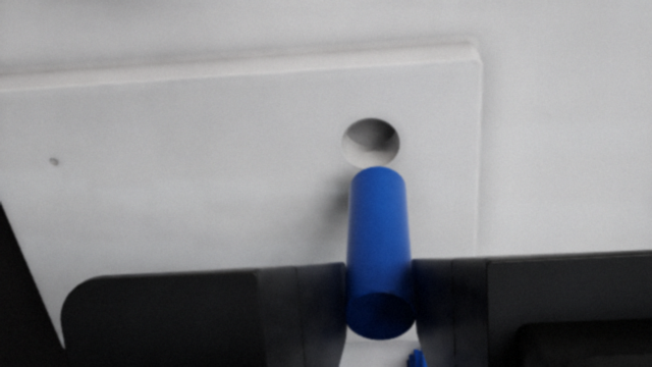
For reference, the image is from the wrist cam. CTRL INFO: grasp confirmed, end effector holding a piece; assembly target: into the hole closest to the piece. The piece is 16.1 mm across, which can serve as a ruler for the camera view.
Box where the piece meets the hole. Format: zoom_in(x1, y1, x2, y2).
zoom_in(240, 30, 530, 320)
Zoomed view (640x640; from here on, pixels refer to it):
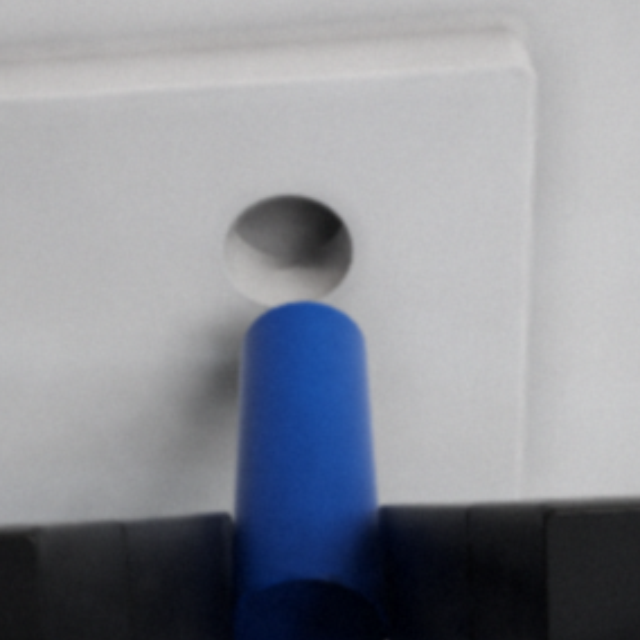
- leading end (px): (303, 351)
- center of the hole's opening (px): (287, 253)
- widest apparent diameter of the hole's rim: 127 px
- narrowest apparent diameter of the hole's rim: 111 px
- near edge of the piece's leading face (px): (302, 299)
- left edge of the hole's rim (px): (223, 254)
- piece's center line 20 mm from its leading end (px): (305, 449)
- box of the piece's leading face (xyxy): [240, 299, 366, 401]
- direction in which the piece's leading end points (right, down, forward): [0.05, -0.57, 0.82]
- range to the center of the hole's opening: 19.5 cm
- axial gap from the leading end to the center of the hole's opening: 10.5 mm
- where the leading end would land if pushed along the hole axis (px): (302, 308)
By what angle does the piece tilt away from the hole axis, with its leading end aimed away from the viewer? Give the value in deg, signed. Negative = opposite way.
-2
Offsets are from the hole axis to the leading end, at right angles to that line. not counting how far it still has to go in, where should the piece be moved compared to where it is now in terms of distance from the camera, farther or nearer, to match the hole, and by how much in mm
nearer, 8.7 mm
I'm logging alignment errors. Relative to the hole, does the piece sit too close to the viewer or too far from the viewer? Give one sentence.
It sits too far from the viewer.
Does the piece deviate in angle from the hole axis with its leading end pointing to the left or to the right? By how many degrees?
0°
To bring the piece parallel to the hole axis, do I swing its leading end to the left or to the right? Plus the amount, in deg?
0°
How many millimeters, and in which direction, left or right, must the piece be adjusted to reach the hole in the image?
1.8 mm, left
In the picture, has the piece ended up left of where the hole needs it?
No
